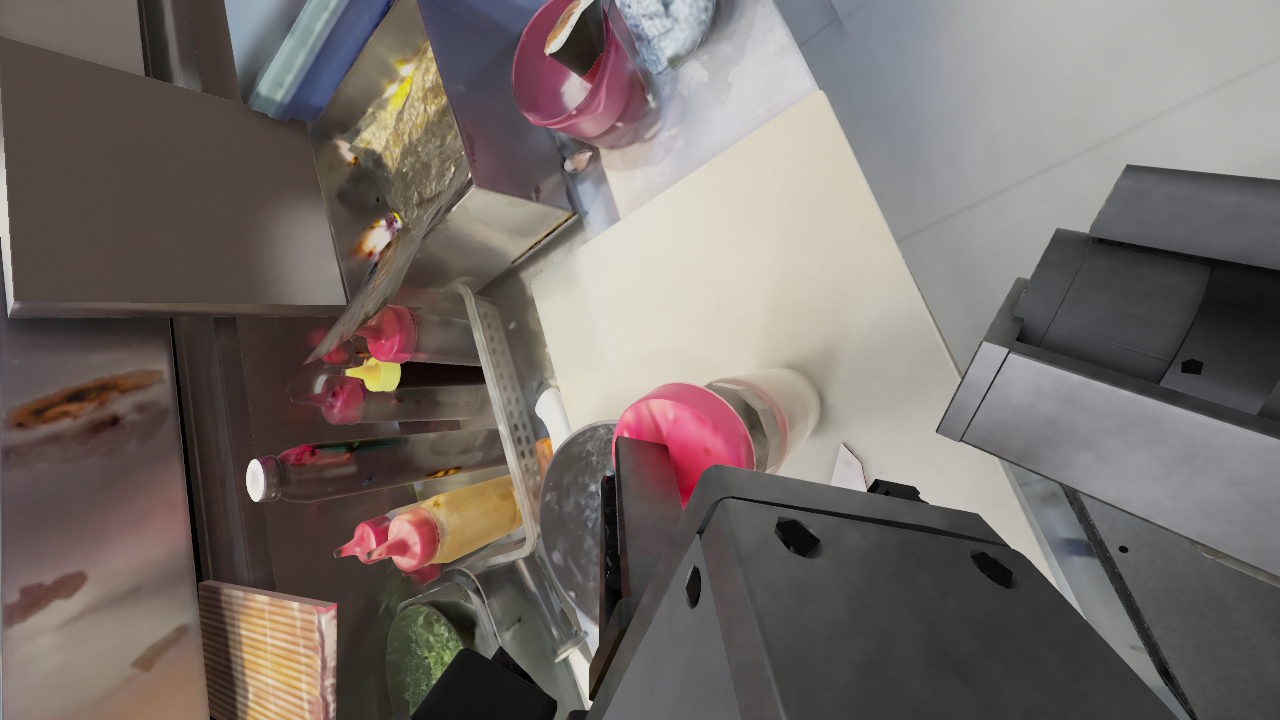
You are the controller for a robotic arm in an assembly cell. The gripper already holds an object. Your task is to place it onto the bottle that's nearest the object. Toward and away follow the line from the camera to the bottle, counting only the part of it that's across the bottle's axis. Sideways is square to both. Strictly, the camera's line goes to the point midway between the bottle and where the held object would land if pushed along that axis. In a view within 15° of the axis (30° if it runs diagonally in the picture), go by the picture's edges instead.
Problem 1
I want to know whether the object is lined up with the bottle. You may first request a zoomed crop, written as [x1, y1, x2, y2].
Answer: [560, 280, 840, 560]
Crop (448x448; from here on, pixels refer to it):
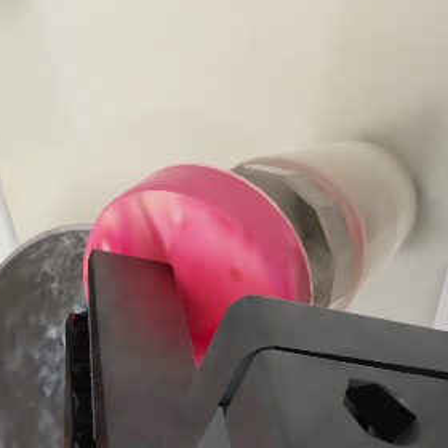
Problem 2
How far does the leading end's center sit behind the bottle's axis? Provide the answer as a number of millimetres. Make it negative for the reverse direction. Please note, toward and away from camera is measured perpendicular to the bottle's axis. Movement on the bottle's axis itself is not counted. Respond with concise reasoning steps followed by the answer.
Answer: Leading end at [206, 272], bottle at [246, 257]
Gap along the axis ≈ 26.9 mm
Pushed straight on, it lands at [245, 258]
Its miss has a component of 1.8 px away from the viewer
Scale that way ≈ 3.03 px/mm
Offset = 1.8 / 3.03 = 0.6 mm
=> 0.6
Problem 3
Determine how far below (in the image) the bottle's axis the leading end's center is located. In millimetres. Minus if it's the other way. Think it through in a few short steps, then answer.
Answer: Leading end at [206, 272], bottle at [246, 257]
Gap along the axis ≈ 26.9 mm
Pushed straight on, it lands at [245, 258]
Its miss has a component of 1.1 px toward the bottom of the picture
Scale that way ≈ 3.4 px/mm
Offset = 1.1 / 3.4 = 0.3 mm
=> 0.3
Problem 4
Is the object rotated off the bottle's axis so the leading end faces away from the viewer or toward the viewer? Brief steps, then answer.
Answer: If it were straight, the object would be seen about 28° from end-on
It's seen about 38° from end-on
Its rear end leans 38 - 28 = 10° away from the viewer, so its leading end points toward the viewer
=> toward
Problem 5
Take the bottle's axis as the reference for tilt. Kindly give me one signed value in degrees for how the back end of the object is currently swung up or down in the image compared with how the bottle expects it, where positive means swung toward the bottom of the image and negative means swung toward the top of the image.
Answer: +10°
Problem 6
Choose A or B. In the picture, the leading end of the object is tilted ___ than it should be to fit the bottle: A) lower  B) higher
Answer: B
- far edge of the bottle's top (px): [172, 282]
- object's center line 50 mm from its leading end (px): [91, 353]
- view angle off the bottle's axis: 25 deg
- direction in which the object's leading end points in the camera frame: [0.58, -0.20, 0.79]
